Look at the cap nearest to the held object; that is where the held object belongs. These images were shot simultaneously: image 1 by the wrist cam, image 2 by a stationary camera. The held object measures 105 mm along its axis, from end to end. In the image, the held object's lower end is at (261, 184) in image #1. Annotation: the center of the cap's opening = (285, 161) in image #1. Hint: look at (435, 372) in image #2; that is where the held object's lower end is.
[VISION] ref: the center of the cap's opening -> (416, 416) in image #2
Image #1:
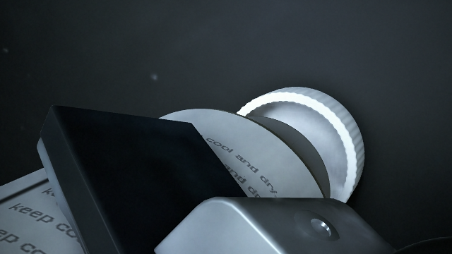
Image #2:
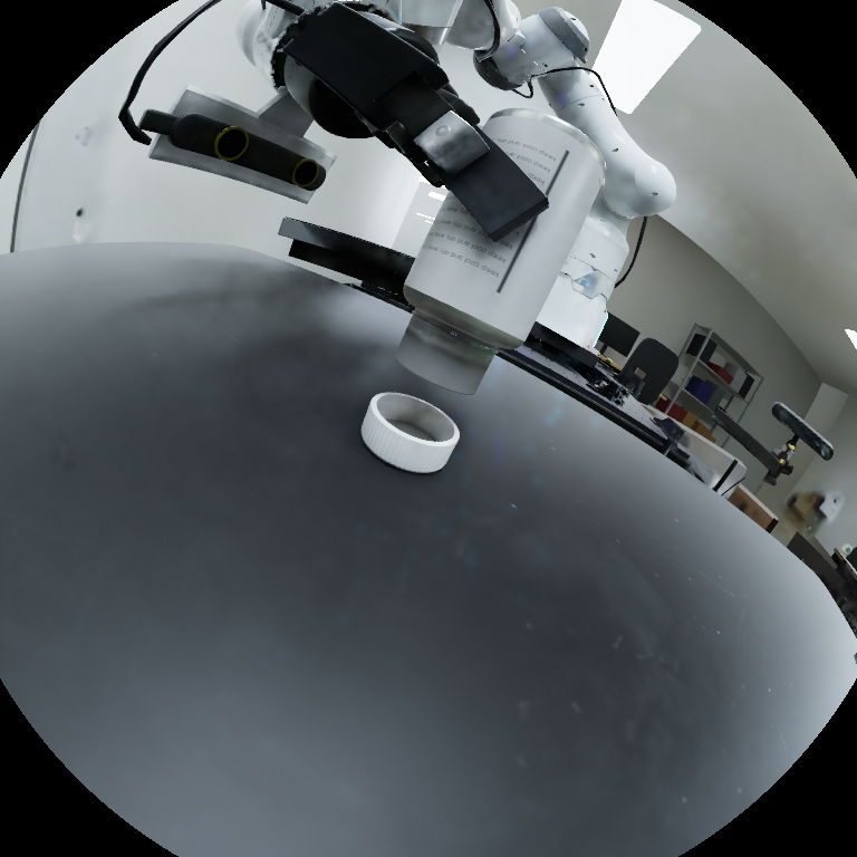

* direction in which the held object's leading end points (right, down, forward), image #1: [0.42, -0.24, 0.87]
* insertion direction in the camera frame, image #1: [0.39, -0.18, 0.90]
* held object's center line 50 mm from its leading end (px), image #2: (491, 257)
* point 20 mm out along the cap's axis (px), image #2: (435, 374)
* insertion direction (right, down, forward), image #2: [-0.38, 0.81, 0.43]
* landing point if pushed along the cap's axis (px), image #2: (416, 415)
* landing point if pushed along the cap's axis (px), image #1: (285, 164)
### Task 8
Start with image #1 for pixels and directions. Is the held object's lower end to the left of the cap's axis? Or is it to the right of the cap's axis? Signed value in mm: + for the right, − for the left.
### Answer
0
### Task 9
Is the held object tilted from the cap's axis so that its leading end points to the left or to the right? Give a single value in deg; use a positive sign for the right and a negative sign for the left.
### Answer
2
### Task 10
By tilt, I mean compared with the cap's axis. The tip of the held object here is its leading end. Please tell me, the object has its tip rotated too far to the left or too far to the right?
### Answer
Too far to the right.
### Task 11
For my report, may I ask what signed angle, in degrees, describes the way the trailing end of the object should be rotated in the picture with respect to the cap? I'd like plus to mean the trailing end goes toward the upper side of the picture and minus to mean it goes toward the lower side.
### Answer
+4°
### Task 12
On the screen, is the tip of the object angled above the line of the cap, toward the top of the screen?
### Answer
Yes
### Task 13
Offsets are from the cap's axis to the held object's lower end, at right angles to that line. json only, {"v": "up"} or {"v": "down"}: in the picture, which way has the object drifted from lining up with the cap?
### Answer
{"v": "down"}
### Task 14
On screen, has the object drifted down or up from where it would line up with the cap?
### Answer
Down
